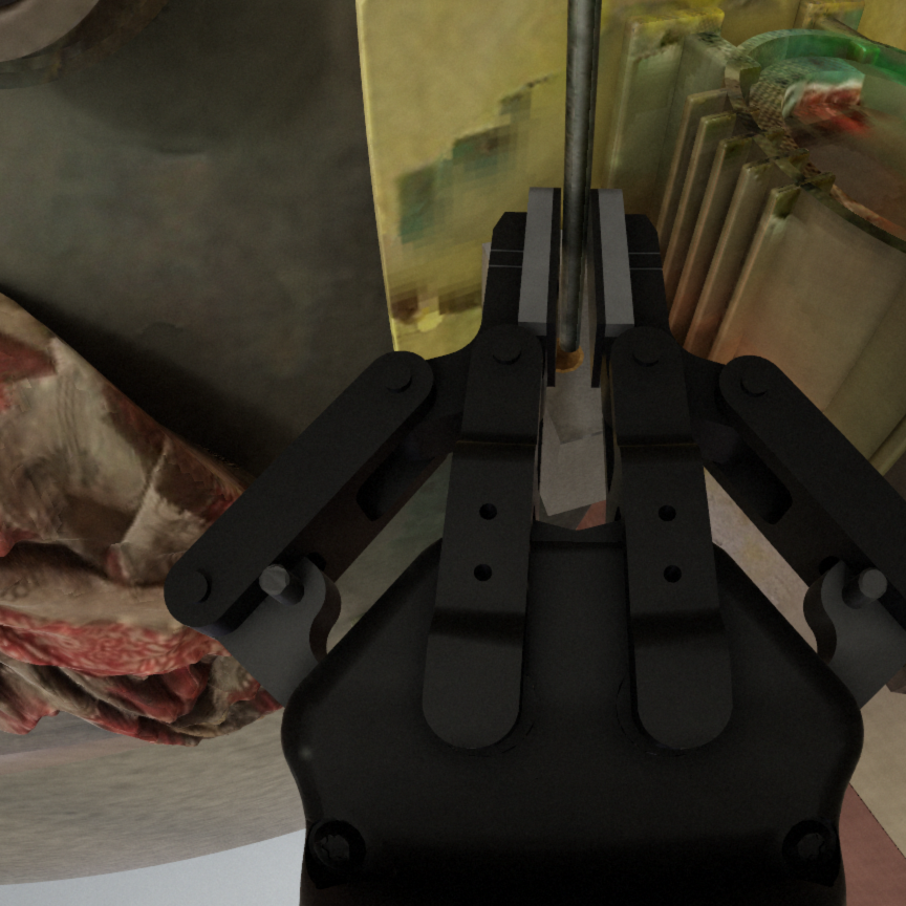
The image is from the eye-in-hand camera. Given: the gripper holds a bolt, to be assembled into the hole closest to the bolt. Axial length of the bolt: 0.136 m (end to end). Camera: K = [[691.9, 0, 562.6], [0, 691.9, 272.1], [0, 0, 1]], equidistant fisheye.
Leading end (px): (569, 344)
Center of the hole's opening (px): (561, 355)
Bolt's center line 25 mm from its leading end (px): (572, 289)
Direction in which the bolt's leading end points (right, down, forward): [-0.02, 0.63, 0.78]
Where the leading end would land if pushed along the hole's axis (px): (568, 350)

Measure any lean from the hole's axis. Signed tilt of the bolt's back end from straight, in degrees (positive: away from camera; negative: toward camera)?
-6°

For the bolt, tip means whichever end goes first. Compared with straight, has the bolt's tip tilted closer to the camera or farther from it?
Farther from the camera.

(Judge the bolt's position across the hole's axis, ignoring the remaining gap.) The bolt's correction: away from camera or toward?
Toward the camera.

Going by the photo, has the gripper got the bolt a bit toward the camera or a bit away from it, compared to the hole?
A bit away from the camera, 2 mm.

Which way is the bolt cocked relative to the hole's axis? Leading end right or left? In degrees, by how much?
3 degrees right
